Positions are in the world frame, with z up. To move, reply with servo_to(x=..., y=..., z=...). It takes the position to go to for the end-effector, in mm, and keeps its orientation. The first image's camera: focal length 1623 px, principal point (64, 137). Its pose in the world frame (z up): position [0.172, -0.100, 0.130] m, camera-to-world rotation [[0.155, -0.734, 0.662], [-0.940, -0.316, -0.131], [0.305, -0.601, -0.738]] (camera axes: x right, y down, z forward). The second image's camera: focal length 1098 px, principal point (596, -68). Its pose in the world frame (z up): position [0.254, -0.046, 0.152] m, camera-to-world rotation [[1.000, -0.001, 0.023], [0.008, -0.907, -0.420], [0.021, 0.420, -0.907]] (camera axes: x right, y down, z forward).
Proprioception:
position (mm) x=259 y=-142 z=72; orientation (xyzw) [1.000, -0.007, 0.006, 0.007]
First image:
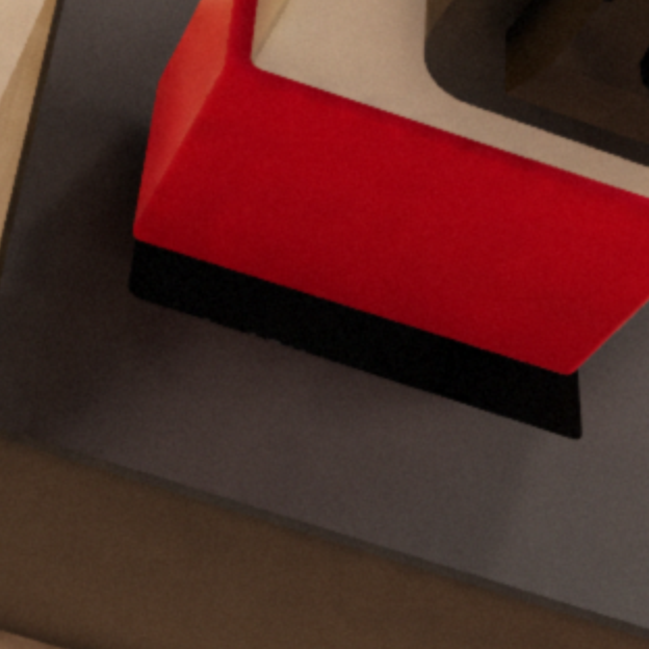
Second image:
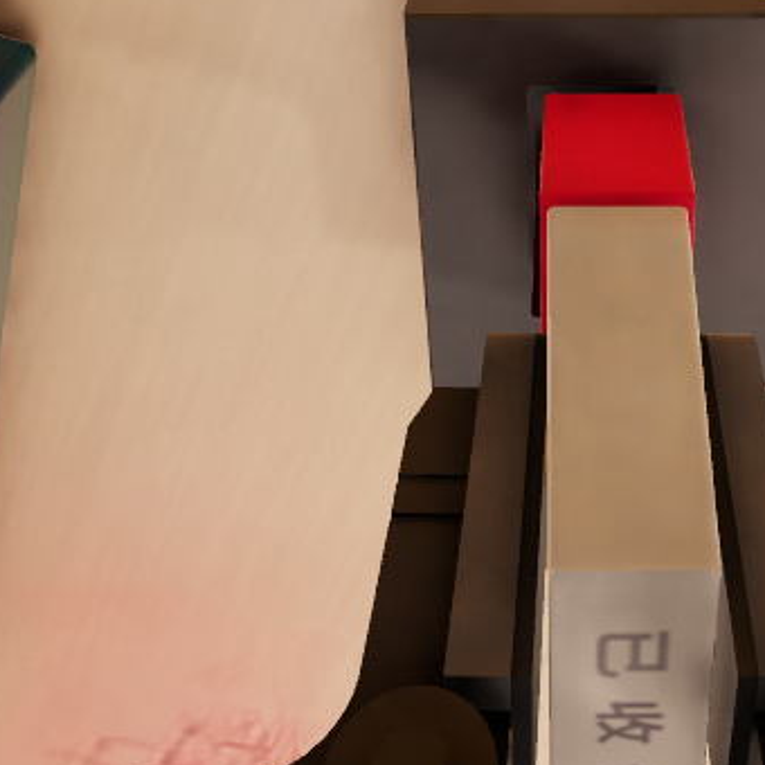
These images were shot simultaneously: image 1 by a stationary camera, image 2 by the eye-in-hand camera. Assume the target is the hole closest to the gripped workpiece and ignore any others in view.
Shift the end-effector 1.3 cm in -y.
servo_to(x=259, y=-155, z=72)
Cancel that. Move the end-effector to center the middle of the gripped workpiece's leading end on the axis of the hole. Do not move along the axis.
servo_to(x=258, y=-144, z=72)
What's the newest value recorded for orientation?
[1.000, -0.007, 0.006, 0.007]
